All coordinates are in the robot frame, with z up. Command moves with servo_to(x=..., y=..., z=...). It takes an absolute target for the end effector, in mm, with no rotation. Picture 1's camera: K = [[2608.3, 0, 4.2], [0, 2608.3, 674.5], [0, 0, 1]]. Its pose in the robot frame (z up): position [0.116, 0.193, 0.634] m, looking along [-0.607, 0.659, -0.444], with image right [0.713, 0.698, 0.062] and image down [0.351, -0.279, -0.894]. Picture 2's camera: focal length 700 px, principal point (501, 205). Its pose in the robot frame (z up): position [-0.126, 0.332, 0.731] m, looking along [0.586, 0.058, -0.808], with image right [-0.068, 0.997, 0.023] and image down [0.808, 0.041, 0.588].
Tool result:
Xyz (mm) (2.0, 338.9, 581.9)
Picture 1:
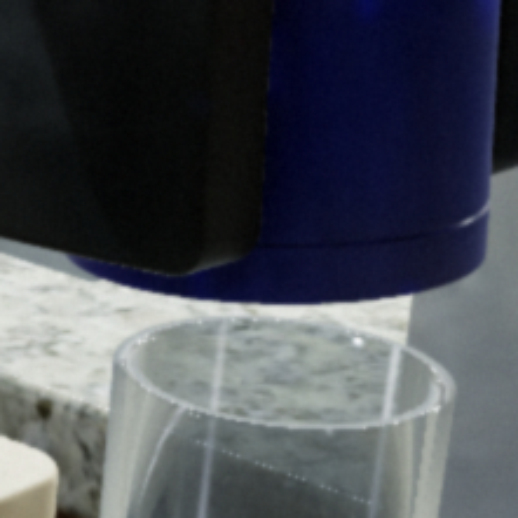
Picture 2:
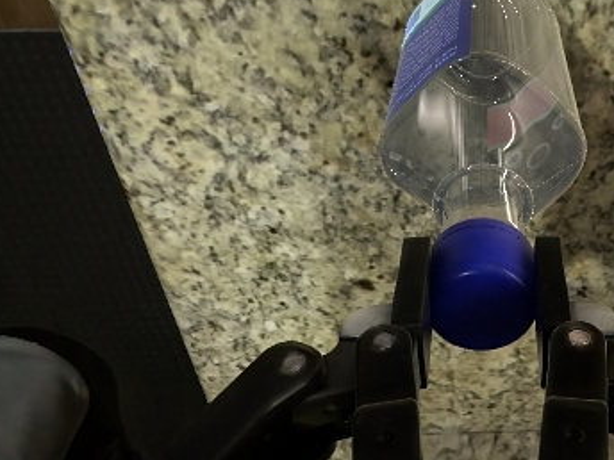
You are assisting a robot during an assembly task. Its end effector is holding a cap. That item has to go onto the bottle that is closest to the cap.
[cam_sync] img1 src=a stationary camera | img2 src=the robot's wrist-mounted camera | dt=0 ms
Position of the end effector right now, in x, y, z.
(2.0, 338.9, 581.9)

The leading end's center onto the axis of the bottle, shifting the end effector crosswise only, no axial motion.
servo_to(x=3.9, y=339.5, z=581.9)
